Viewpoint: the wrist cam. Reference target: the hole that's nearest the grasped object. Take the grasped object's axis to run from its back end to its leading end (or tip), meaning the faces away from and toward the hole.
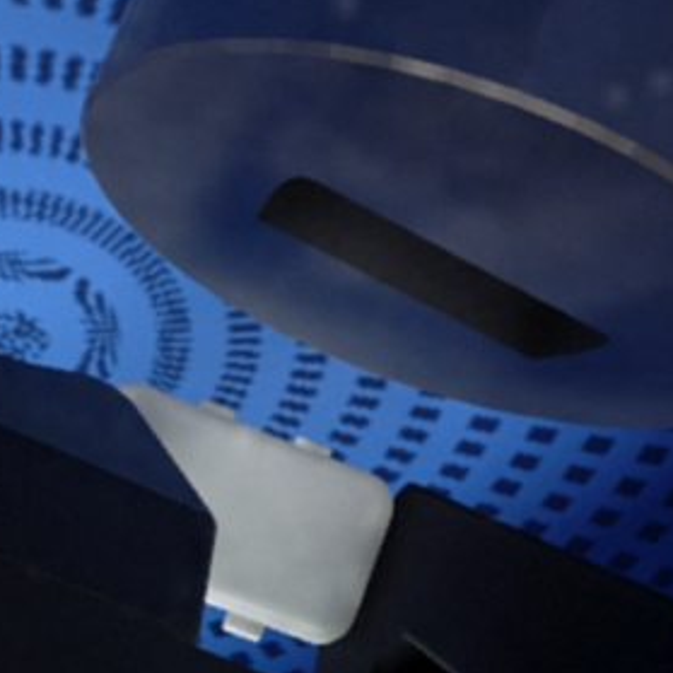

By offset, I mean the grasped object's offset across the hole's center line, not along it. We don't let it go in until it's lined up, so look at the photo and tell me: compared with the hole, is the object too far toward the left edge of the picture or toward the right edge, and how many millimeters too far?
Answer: Toward the left edge, 9 mm
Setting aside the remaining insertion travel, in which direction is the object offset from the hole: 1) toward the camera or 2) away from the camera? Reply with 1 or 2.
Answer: 2
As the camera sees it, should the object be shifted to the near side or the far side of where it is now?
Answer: the near side
